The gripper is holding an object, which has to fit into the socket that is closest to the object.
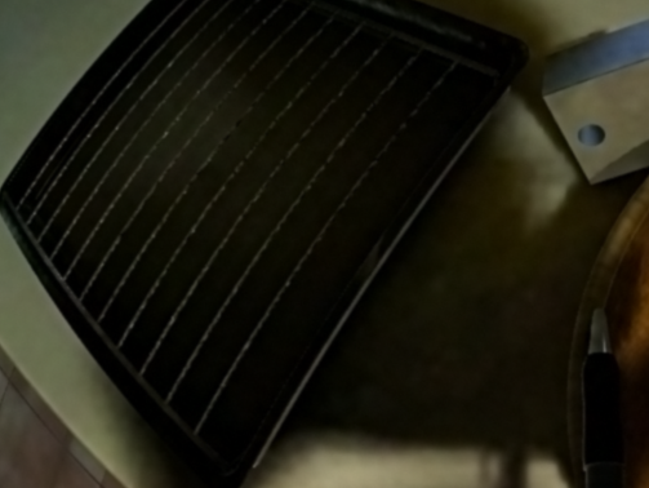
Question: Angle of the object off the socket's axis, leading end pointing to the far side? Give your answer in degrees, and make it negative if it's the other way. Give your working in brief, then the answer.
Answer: If it were straight, the object would be seen about 53° from end-on
It's seen about 59° from end-on
Its tail end leans 59 - 53 = 6° to the far side, so its leading end points to the near side
So: -6

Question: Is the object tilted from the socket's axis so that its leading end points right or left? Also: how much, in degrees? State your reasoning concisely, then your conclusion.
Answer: Leading end at (599, 310)
30 mm back along its center line: (601, 404)
If it were straight, that would be at (603, 399)
The difference has a component of 2.0 px left
At about 3.72 px/mm, that's 2.0 / 3.72 = 0.5 mm
Its tail end leans asin(0.5 / 30) = 1° that way, so its leading end points right
So: right, 1 degree

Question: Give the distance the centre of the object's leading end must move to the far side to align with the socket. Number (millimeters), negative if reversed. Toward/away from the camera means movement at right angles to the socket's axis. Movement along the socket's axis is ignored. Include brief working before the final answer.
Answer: Leading end at (599, 310), socket at (591, 135)
Gap along the axis ≈ 95.2 mm
Pushed straight in, it lands at (592, 121)
Its miss has a component of 14.1 px to the near side
Scale that way ≈ 1.95 px/mm
Offset = 14.1 / 1.95 = 7.2 mm
So: 7.2

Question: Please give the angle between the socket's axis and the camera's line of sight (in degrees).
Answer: 37 degrees
